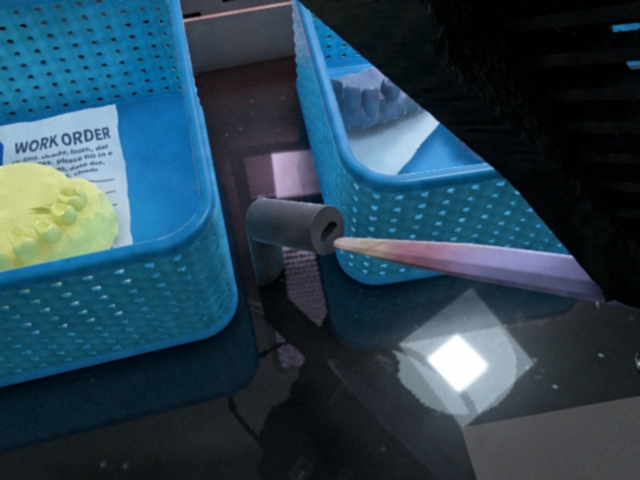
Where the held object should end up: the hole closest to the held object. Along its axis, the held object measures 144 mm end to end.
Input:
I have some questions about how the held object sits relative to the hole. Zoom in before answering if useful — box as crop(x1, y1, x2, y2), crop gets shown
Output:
crop(310, 180, 440, 310)
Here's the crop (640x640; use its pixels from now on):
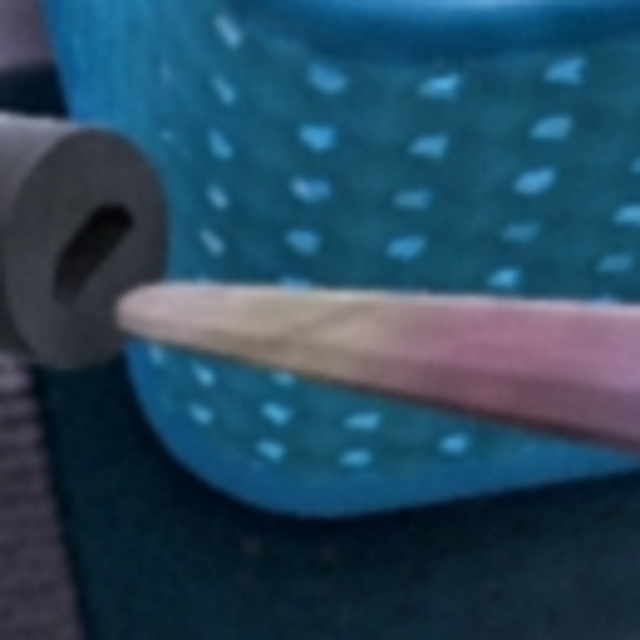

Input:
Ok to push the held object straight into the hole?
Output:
Not yet. Move the held object 3 mm toward the top of the picture and 1 mm nearer to the camera. Then push it straight in.
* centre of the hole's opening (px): [88, 248]
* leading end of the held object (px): [122, 304]
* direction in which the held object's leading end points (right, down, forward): [-0.70, -0.10, 0.71]
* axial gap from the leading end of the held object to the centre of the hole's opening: 3 mm
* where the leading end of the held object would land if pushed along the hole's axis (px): [89, 298]
